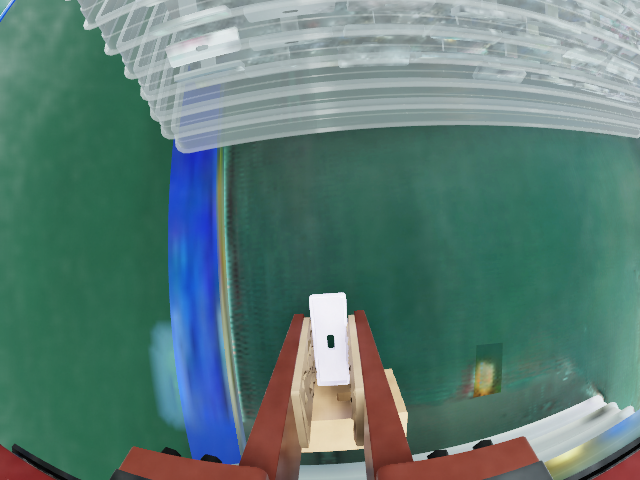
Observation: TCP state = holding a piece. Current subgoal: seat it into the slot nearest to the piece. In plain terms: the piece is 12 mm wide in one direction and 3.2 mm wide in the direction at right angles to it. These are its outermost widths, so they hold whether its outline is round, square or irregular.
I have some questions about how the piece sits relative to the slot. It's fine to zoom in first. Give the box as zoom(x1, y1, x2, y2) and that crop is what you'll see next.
zoom(270, 270, 420, 420)
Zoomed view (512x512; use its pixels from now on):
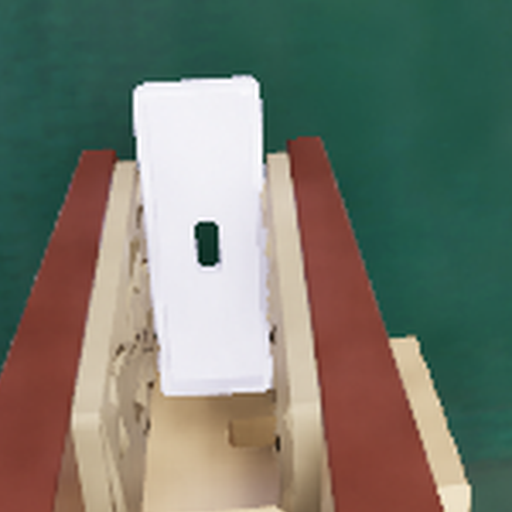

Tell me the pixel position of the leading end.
x=218, y=386

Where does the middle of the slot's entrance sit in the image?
x=291, y=428

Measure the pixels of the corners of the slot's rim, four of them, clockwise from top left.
x=227, y=420, x=351, y=408, x=358, y=436, x=228, y=448

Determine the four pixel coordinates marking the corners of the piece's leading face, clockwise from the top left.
x=163, y=380, x=272, y=374, x=274, y=391, x=162, y=398

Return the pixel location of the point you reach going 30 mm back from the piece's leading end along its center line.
x=199, y=141

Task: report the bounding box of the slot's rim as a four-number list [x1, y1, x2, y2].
[227, 408, 358, 448]

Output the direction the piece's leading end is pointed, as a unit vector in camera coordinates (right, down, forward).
[0.08, 0.98, 0.19]

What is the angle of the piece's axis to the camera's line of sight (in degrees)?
53°

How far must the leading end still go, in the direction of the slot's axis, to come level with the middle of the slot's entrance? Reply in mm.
7.0 mm

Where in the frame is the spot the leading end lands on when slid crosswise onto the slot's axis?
x=289, y=379

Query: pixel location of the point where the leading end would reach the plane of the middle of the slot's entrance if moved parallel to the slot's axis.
x=222, y=435

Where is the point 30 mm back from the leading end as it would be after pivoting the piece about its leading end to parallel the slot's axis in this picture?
x=195, y=136

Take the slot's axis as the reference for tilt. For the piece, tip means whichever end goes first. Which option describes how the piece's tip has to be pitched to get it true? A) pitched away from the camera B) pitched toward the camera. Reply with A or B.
B

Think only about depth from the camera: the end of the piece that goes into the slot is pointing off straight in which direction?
Away from the camera

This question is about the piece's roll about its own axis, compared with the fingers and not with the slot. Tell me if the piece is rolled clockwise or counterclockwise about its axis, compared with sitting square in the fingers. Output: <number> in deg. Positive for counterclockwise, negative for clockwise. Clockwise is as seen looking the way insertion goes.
1

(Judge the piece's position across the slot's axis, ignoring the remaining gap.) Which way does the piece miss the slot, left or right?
left

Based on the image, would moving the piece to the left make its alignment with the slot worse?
Yes

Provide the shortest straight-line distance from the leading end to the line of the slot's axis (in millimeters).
7.7 mm
